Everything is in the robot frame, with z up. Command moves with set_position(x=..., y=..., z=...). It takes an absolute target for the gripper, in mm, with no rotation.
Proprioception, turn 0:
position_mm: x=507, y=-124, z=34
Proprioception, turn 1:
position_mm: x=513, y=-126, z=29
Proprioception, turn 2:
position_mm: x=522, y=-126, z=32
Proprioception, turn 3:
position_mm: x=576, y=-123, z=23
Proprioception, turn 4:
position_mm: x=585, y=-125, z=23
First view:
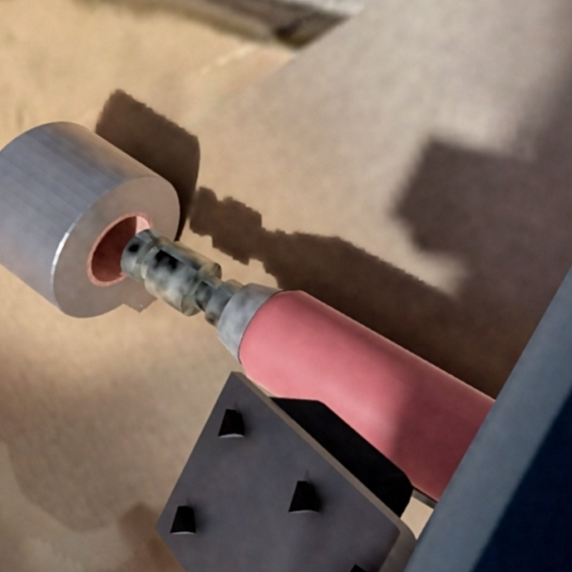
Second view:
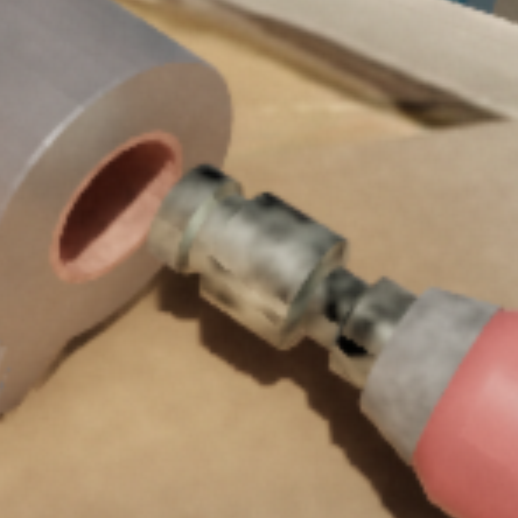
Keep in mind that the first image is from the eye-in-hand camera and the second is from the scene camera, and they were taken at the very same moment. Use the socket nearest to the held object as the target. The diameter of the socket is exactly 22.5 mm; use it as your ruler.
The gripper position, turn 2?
x=522, y=-126, z=32
